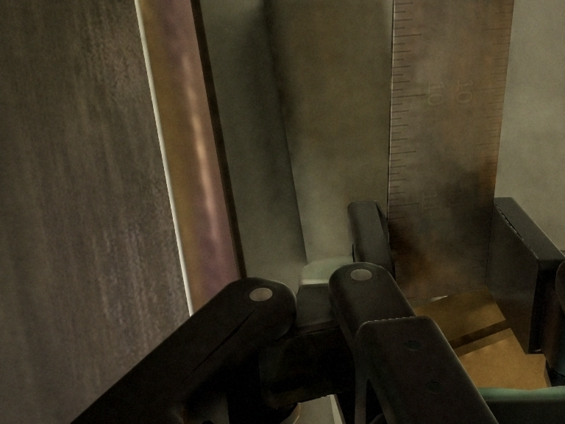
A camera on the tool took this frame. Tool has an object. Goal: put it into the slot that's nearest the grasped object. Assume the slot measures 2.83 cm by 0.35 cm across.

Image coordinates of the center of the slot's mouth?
(475, 336)

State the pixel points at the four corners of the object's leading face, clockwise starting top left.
(383, 302), (482, 288), (484, 290), (385, 304)

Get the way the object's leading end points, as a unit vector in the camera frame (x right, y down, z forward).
[0.04, 0.91, 0.42]

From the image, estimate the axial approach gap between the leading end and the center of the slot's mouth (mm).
9.0 mm

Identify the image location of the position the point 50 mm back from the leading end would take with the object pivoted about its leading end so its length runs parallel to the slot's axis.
(385, 109)

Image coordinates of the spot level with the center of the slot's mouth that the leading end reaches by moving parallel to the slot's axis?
(442, 325)

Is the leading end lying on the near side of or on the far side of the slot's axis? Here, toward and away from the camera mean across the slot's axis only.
Far side

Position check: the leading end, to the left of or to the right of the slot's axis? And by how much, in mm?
Left, 7.1 mm

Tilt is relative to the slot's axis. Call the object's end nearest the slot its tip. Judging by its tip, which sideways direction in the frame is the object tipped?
Left

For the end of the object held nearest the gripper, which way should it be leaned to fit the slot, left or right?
left
